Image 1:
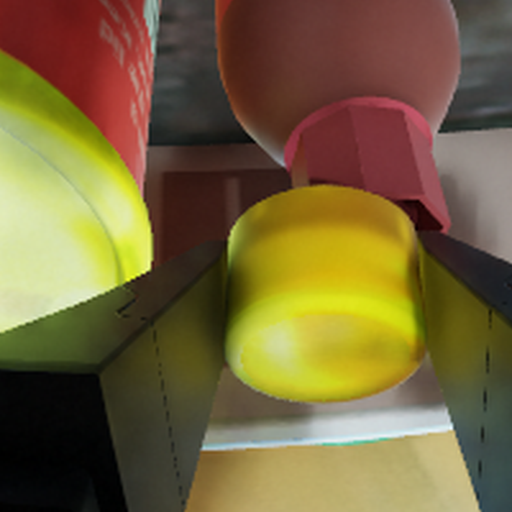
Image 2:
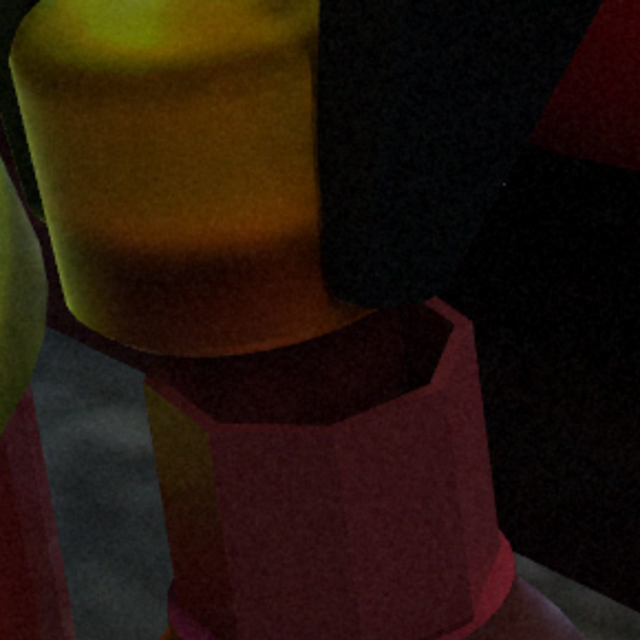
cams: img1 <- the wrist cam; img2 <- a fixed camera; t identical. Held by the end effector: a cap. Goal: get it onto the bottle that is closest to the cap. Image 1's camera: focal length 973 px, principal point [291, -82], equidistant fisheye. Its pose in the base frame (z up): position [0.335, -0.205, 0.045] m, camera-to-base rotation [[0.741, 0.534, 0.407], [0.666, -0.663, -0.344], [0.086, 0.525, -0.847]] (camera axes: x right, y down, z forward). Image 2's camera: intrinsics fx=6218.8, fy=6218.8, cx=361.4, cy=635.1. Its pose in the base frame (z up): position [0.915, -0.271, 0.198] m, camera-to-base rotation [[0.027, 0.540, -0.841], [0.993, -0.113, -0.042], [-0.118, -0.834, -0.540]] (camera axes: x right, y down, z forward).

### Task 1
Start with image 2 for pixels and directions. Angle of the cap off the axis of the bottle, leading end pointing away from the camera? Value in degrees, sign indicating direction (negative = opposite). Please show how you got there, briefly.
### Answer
If it were straight, the cap would be seen about 61° from end-on
It's seen about 65° from end-on
Its back end leans 65 - 61 = 4° away from the camera, so its leading end points toward the camera
Answer: -4
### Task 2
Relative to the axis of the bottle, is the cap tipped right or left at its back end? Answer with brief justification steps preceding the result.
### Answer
Leading end at [259, 274]
20 mm back along its center line: [214, 68]
If it were straight, that would be at [229, 72]
The difference has a component of 14.7 px left
At about 11.66 px/mm, that's 14.7 / 11.66 = 1.3 mm
Its back end leans asin(1.3 / 20) = 4° that way, so its leading end points right
Answer: Left
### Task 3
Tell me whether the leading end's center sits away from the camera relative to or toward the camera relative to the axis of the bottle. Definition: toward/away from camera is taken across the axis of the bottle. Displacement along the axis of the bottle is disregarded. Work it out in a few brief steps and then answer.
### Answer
Image 2: leading end at [259, 274], bottle at [307, 351]
Image 1: leading end at [322, 239], bottle at [376, 240]
Let g be the gap along the axis, d the offset away from image 2's camera, and s the offset to the right in image 2
s ≈ -3.2 mm
In image 2 it looks 7.3 mm out along the axis: 0.87 g + 0.5 d = 7.3
In image 1 it looks -2.0 mm out along the axis: 0.78 g - 0.47 d - 0.41 s = -2.0
Solving: g = 2.2 mm, d = 10.7 mm
Answer: Away
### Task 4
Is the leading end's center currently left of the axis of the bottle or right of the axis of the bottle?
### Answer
Left
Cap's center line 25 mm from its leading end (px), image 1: [325, 353]
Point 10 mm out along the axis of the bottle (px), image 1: [384, 281]
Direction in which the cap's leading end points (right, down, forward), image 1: [0.00, -0.54, 0.84]
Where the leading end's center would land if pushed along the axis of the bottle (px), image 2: [262, 295]
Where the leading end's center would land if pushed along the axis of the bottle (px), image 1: [321, 230]
